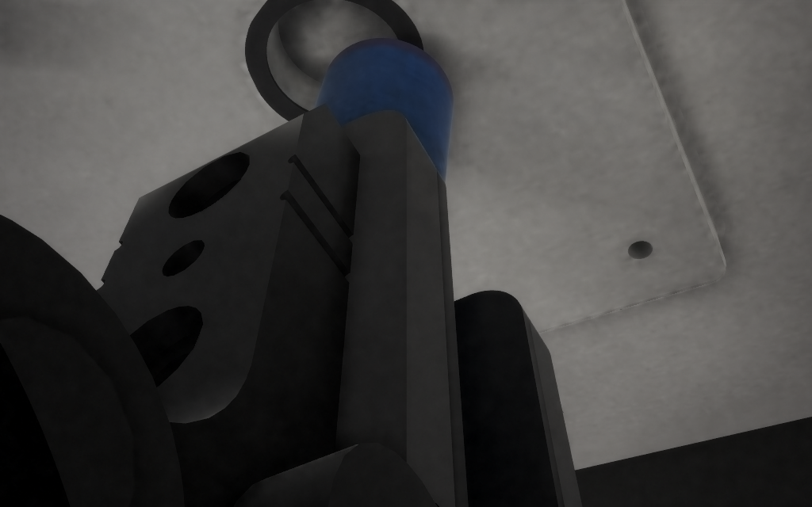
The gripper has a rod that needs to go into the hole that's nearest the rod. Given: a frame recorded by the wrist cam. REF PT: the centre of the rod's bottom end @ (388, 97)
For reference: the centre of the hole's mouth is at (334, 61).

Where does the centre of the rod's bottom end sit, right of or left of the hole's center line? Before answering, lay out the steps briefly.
Leading end at (388, 97), hole at (334, 61)
Gap along the axis ≈ 4.8 mm
Pushed straight in, it lands at (392, 77)
Its miss has a component of 59.8 px right
Scale that way ≈ 8.11 px/mm
Offset = 59.8 / 8.11 = 7.4 mm
Final answer: Right
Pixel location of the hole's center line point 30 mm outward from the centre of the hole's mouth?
(289, 213)
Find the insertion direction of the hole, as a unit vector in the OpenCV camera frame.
[0.08, -0.66, 0.75]
